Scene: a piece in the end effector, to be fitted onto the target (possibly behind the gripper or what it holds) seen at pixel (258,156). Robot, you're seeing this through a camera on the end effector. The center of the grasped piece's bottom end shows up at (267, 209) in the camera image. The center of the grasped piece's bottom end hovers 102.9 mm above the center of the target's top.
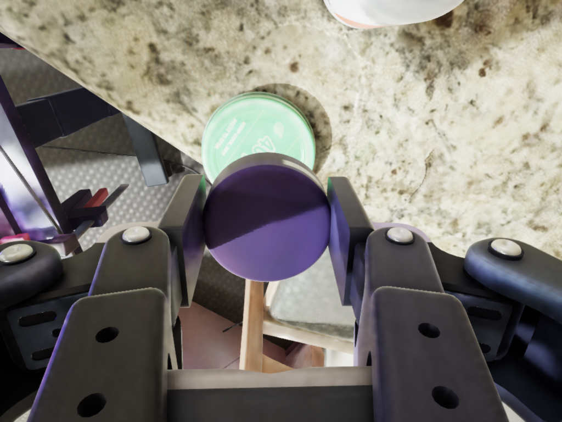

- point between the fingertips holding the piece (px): (268, 203)
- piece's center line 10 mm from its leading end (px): (267, 223)
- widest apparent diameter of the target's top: 114 px
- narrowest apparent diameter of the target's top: 110 px
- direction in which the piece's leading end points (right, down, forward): [-0.04, -0.43, 0.90]
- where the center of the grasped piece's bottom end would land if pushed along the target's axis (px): (266, 135)
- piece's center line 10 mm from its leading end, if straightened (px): (267, 223)
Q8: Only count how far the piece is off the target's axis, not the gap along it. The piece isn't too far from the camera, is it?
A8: No, it isn't.
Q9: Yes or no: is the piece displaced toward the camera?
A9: Yes
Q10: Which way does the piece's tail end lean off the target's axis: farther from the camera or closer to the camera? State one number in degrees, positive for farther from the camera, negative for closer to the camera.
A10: 0.3
